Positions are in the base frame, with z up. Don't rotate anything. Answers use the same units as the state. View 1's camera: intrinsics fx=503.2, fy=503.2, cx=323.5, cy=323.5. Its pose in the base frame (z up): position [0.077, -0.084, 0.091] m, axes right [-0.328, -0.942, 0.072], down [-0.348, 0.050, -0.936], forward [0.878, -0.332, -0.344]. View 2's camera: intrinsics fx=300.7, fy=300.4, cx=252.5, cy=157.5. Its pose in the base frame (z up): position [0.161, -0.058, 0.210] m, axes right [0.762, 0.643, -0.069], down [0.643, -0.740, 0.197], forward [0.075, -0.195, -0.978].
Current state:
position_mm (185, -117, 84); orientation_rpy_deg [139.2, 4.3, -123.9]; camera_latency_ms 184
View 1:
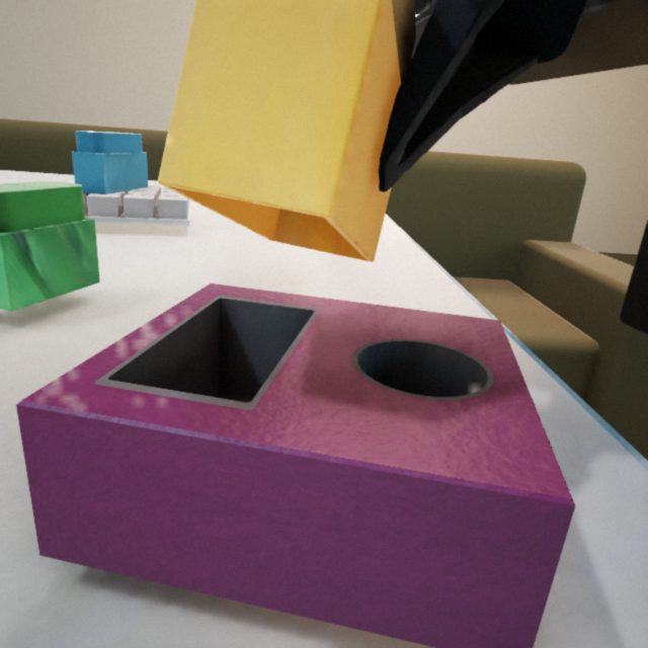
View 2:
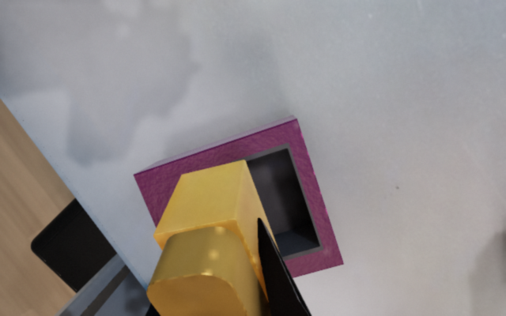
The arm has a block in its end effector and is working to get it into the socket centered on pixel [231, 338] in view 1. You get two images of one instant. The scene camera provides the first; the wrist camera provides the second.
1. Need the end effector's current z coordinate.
84 mm
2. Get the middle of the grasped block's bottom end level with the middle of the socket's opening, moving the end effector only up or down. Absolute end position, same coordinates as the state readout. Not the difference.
(185, -117, 51)
